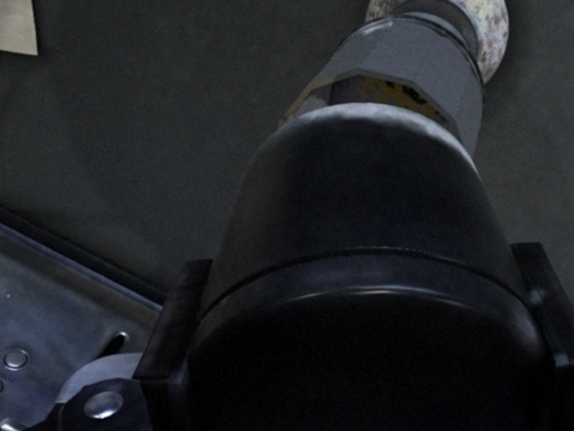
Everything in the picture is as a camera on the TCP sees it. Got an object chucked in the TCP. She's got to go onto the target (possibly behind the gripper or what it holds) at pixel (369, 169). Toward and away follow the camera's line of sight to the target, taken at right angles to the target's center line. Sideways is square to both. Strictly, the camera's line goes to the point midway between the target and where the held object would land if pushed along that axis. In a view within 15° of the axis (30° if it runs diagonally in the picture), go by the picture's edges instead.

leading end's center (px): [361, 203]
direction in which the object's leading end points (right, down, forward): [-0.02, -0.74, 0.68]
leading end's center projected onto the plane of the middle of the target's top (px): [383, 156]
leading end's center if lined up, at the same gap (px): [344, 217]
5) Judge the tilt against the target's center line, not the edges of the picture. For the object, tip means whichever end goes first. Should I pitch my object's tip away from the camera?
Yes.
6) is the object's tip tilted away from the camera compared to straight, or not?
no
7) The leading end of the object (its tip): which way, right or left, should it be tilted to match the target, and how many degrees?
Right, 17.3°
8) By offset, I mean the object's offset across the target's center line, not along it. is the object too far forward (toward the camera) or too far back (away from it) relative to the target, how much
too far forward, 4.9 mm
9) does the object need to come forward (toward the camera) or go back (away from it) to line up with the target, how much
back, 4.9 mm
